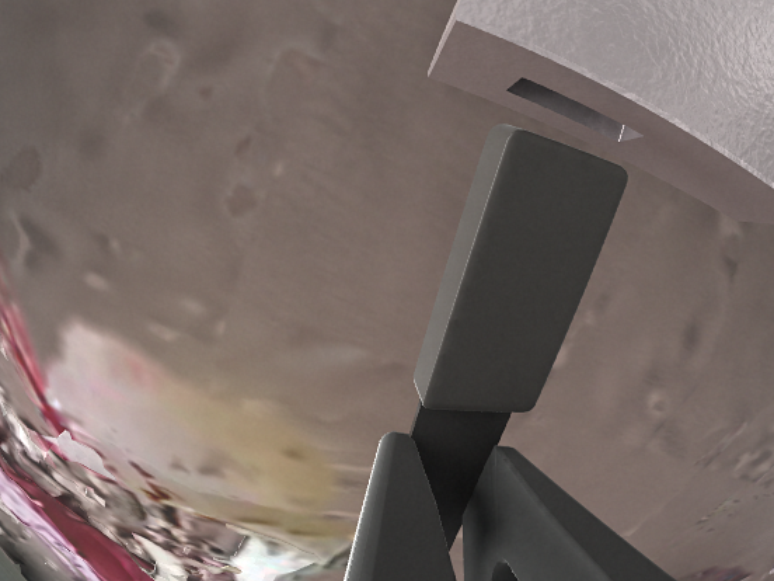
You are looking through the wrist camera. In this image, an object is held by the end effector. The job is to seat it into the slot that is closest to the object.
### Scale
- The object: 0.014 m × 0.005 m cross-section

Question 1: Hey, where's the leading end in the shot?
(565, 144)
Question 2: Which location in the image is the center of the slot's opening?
(575, 111)
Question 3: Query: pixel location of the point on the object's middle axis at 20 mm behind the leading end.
(499, 325)
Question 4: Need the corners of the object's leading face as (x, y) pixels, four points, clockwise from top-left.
(491, 119), (512, 125), (606, 160), (633, 170)
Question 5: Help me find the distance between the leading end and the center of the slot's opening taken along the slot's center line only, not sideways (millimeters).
5
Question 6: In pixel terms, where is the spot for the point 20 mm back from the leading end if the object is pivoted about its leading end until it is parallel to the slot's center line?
(498, 340)
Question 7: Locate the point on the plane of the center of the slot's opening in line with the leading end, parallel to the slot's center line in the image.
(581, 95)
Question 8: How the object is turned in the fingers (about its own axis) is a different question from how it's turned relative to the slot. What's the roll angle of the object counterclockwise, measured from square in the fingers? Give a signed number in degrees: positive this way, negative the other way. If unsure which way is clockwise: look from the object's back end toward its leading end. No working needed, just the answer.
-10
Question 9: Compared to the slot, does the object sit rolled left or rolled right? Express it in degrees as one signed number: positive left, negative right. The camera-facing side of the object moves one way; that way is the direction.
-11
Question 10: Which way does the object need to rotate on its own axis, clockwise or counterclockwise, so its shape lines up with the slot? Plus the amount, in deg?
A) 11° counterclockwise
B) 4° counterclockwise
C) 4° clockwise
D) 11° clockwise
A
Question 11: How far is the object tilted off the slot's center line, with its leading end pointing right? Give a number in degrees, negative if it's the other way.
1
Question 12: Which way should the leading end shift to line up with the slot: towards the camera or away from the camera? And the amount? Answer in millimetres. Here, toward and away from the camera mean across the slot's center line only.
5 mm away
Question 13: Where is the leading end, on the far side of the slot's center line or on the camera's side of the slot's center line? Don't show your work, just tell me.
camera's side
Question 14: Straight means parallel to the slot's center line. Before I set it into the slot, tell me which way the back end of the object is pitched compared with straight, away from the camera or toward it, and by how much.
Away from the camera by 15°
